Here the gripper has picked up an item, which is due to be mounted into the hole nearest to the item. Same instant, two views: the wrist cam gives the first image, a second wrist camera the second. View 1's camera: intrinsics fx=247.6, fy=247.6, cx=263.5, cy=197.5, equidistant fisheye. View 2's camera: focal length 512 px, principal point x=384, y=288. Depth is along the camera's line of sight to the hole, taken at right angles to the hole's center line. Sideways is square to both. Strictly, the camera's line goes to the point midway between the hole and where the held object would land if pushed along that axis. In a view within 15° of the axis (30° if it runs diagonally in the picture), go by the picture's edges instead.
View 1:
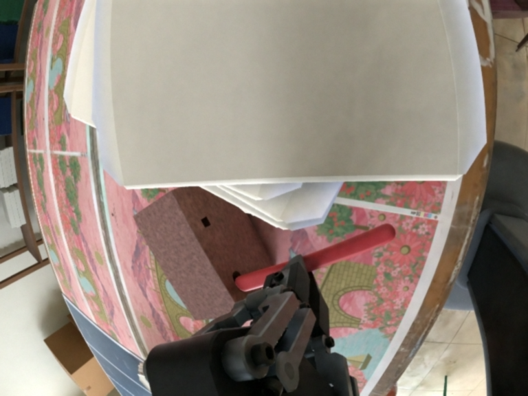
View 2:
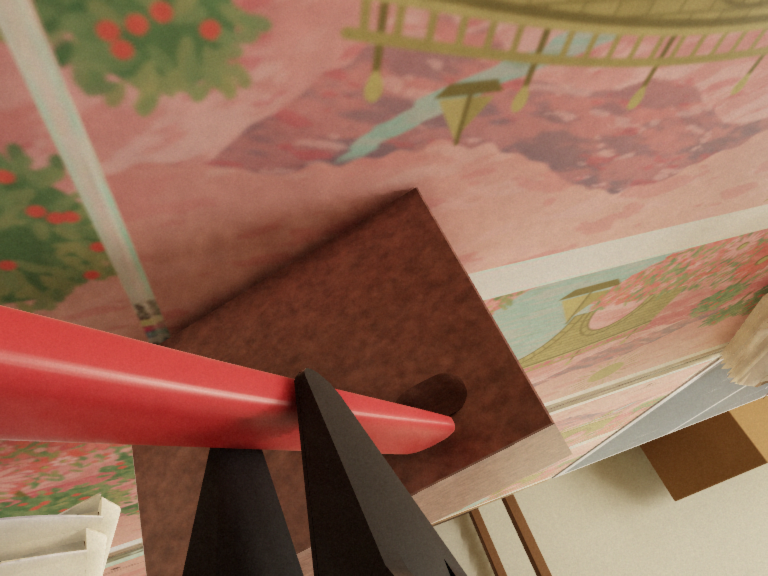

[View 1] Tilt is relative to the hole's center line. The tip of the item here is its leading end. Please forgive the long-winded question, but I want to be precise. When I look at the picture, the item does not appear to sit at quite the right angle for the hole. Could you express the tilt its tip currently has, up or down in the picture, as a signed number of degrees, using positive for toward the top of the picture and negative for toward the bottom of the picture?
-3°
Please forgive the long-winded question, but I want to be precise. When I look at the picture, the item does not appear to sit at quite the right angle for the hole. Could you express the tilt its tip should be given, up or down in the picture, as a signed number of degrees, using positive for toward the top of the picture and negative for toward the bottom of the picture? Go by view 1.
+3°
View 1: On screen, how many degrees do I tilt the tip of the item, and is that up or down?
3°, up
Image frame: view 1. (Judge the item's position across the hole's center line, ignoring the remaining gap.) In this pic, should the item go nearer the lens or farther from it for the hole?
Farther
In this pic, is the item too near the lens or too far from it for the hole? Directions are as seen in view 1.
Too near
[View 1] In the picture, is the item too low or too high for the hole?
It's too low in the picture.
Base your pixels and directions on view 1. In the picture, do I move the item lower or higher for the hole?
Move it higher in the picture.
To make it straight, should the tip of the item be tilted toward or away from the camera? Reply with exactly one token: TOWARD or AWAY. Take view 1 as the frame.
TOWARD
